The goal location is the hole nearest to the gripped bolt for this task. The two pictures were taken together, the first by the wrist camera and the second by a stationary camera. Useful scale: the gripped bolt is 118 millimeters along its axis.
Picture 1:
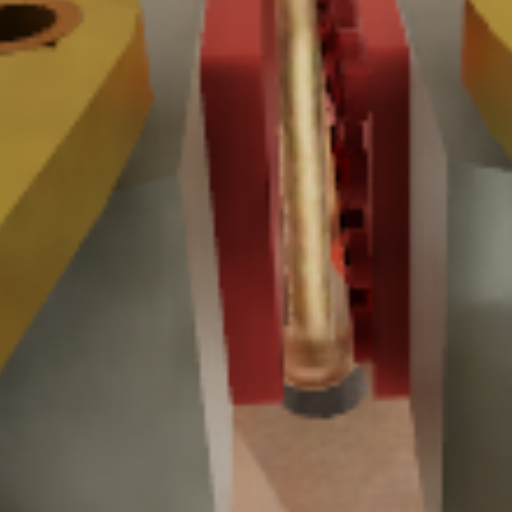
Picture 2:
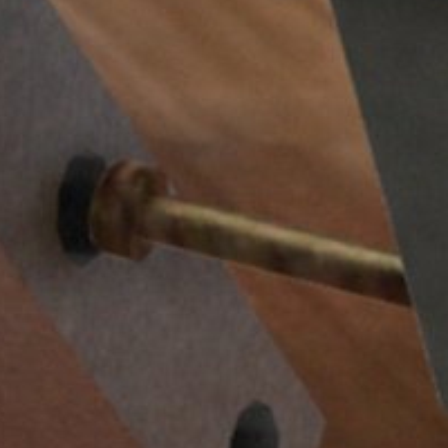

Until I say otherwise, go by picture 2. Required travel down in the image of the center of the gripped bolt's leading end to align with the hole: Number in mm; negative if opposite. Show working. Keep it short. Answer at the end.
Leading end at (105, 204), hole at (84, 207)
Gap along the axis ≈ 1.9 mm
Pushed straight in, it lands at (86, 202)
Its miss has a component of 5.0 px up in the image
Scale that way ≈ 11.43 px/mm
Offset = 5.0 / 11.43 = 0.4 mm
So: +0.4
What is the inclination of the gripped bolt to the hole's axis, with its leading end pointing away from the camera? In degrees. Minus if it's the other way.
-6
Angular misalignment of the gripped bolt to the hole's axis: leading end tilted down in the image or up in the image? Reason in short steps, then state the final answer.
Leading end at (105, 204)
20 mm back along its center line: (314, 257)
If it were straight, that would be at (310, 219)
The difference has a component of 37.6 px down in the image
At about 11.6 px/mm, that's 37.6 / 11.6 = 3.2 mm
Its tail end leans asin(3.2 / 20) = 9° that way, so its leading end points up in the image
So: Up
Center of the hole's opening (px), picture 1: (319, 384)
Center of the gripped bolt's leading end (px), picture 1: (314, 372)
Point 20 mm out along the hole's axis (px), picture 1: (310, 228)
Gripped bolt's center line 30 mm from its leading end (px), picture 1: (300, 100)
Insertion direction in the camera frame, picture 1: [0.07, 0.87, 0.48]
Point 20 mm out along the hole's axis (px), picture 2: (289, 223)
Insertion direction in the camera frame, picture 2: [-0.90, -0.07, 0.44]
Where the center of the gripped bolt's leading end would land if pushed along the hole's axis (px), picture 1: (315, 386)
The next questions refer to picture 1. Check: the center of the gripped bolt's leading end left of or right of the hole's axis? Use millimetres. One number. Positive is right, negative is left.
-0.4
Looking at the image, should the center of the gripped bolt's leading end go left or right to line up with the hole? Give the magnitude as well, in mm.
Right, 0.4 mm
